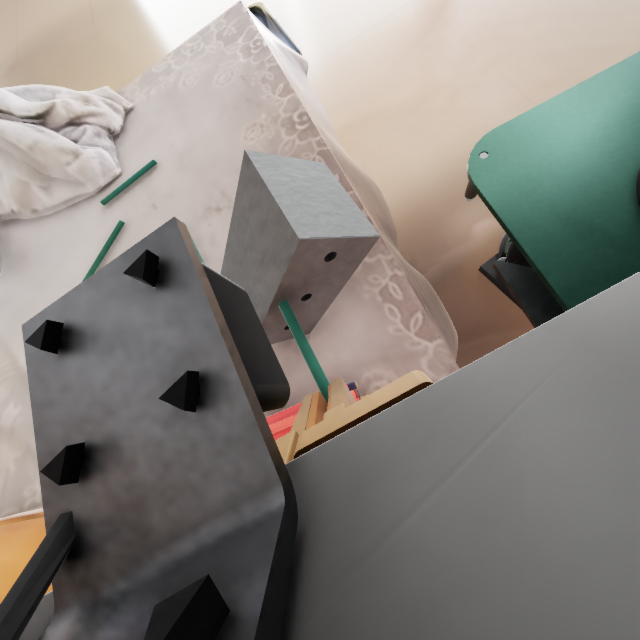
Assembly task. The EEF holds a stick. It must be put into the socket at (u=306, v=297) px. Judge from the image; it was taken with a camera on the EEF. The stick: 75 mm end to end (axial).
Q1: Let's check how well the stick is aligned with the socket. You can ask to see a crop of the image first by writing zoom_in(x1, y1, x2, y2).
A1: zoom_in(200, 270, 320, 390)
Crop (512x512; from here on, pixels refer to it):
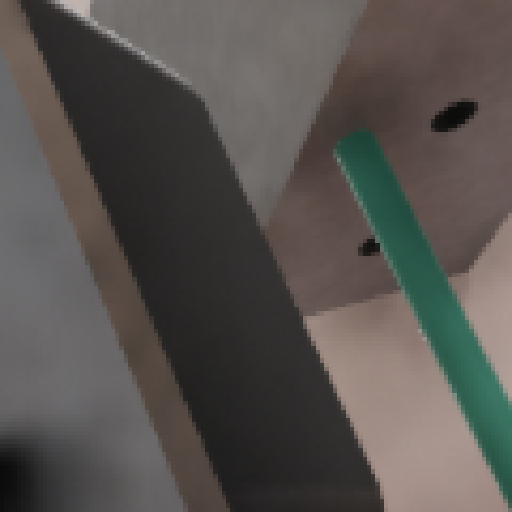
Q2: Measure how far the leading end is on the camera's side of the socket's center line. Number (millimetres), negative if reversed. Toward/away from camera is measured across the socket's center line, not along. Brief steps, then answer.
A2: Leading end at (353, 141), socket at (454, 116)
Gap along the axis ≈ 2.4 mm
Pushed straight in, it lands at (344, 124)
Its miss has a component of 45.3 px toward the camera
Scale that way ≈ 3.94 px/mm
Offset = 45.3 / 3.94 = 11.5 mm
=> 11.5
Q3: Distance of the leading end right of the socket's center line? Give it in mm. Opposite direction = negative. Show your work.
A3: Leading end at (353, 141), socket at (454, 116)
Gap along the axis ≈ 2.4 mm
Pushed straight in, it lands at (344, 124)
Its miss has a component of 100.1 px left
Scale that way ≈ 8.52 px/mm
Offset = 100.1 / 8.52 = 11.7 mm
=> -11.7
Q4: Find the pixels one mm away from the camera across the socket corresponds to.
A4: 3.7
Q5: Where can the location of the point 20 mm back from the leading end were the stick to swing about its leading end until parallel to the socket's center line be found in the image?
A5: (431, 290)
